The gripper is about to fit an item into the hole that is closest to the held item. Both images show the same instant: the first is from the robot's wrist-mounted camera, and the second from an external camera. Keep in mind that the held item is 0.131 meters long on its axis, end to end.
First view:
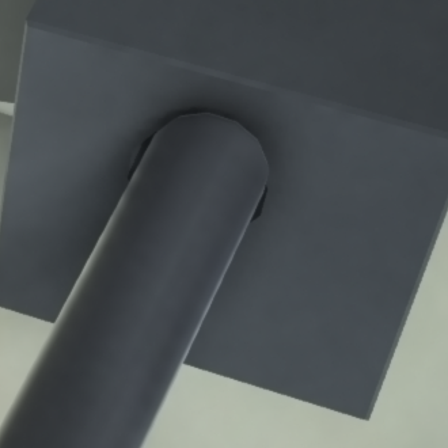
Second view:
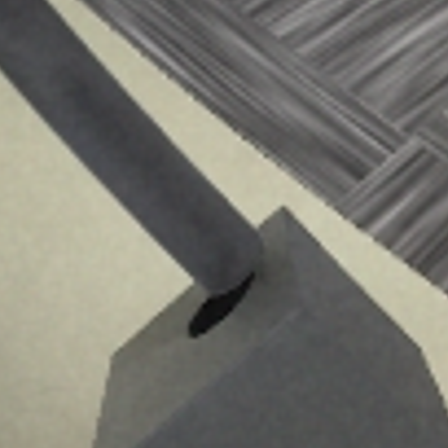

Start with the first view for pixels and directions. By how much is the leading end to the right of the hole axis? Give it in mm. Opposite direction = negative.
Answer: 0
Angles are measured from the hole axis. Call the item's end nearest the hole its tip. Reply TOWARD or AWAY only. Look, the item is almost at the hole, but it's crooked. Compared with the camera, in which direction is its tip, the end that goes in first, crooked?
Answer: TOWARD
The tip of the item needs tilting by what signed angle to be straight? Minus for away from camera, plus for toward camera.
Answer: -2°
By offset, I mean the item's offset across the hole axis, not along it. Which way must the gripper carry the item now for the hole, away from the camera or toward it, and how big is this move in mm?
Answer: Away from the camera, 6 mm.
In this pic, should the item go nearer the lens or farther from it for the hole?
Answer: Farther
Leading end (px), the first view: (214, 151)
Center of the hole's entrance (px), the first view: (196, 183)
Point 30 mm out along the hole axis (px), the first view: (103, 404)
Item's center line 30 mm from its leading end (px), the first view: (100, 379)
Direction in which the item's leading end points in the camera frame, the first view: [0.46, -0.70, 0.55]
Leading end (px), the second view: (242, 271)
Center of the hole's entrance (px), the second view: (220, 302)
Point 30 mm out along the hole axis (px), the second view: (71, 143)
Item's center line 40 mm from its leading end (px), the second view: (40, 54)
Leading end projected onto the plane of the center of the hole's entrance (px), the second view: (250, 280)
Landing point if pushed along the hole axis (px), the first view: (219, 141)
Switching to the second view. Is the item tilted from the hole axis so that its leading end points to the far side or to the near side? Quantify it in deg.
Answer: Near side, 4 degrees
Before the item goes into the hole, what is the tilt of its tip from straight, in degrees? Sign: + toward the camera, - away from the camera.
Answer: +4°
